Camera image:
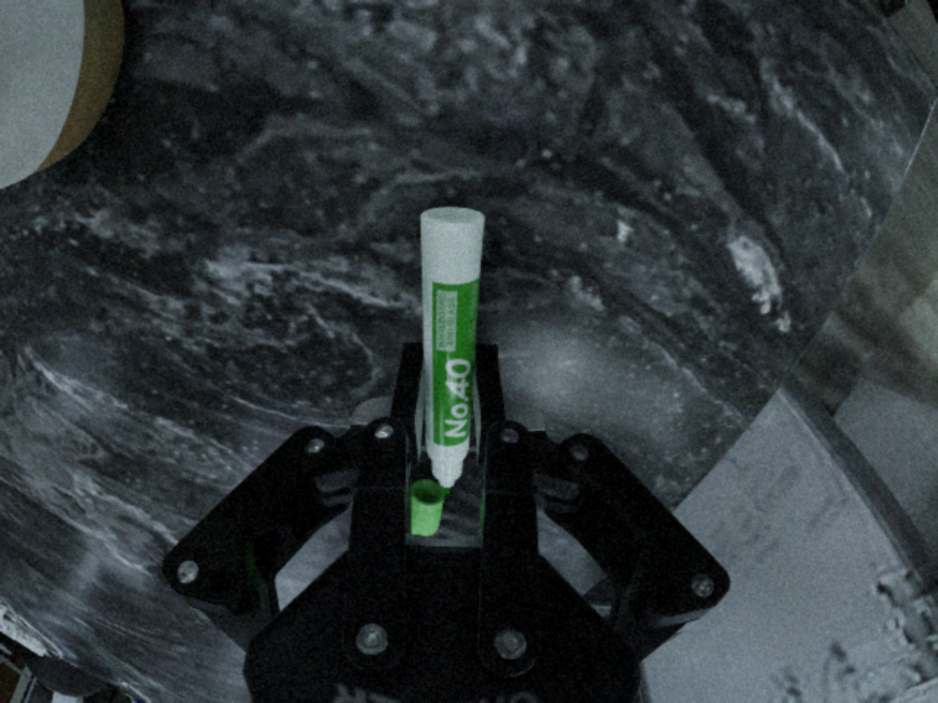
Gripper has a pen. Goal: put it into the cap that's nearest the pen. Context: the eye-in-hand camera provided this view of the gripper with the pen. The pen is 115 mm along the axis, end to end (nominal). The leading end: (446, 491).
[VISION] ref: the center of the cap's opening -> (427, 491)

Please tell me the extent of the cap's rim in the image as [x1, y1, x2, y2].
[413, 481, 442, 503]

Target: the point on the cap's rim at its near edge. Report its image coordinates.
(424, 502)

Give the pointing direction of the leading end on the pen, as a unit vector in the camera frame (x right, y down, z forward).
[-0.04, 0.85, 0.53]

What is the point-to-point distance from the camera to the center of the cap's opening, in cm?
20.6 cm

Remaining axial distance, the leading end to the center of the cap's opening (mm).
8.3 mm

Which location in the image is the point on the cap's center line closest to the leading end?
(431, 479)

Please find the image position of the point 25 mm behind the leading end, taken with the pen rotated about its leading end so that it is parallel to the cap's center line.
(460, 450)

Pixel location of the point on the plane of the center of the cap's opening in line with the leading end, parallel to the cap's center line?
(442, 503)

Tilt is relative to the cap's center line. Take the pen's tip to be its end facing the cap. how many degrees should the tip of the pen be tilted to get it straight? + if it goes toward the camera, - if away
+3°

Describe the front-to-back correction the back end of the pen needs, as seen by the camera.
Leaning away from the camera

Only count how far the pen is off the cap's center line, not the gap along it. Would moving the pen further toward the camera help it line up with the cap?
No

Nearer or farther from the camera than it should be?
nearer

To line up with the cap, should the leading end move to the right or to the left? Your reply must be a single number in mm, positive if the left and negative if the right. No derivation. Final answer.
7.7

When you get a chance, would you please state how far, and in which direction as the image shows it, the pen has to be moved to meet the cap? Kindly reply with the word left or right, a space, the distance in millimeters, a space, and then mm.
left 7.7 mm

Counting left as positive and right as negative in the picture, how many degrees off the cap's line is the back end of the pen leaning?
11°

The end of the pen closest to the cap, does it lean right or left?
It leans right.

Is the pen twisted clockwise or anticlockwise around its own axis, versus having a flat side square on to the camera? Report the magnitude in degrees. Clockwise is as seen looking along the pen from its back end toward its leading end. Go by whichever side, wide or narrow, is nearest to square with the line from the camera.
Can't tell exactly from this view: somewhere between 18° clockwise and 11° anticlockwise. I'd look again from closer, or from another side.

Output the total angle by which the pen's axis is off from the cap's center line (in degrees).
11°
